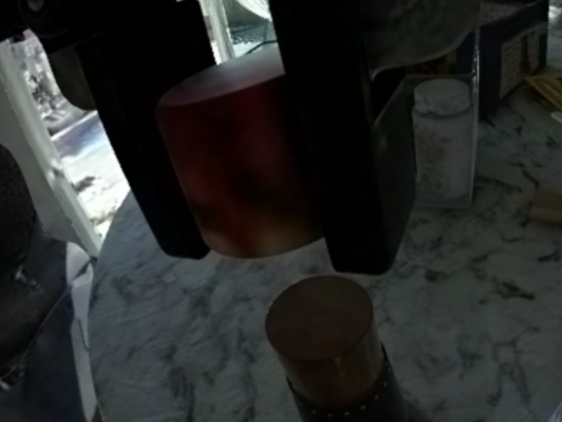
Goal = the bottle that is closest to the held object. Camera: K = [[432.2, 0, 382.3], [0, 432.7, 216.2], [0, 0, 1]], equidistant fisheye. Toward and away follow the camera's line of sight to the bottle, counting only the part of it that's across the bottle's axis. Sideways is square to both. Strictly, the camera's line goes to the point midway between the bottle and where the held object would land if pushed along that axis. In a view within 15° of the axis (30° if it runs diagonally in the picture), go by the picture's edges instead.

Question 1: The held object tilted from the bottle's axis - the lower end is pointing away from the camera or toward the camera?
toward
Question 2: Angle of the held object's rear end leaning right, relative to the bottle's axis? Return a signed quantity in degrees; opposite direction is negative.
-1.9
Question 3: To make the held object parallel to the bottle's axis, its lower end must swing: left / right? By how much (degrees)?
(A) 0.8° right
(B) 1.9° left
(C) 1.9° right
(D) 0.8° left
B
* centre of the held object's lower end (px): [282, 202]
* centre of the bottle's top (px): [317, 314]
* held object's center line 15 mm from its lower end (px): [251, 109]
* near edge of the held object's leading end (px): [297, 250]
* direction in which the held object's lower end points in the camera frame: [0.17, 0.81, 0.56]
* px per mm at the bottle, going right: 5.3
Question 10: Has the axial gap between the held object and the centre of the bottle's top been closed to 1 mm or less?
no
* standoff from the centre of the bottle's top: 0.0264 m
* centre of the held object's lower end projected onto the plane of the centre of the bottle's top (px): [319, 315]
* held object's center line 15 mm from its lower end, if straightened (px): [255, 111]
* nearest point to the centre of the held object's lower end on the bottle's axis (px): [280, 201]
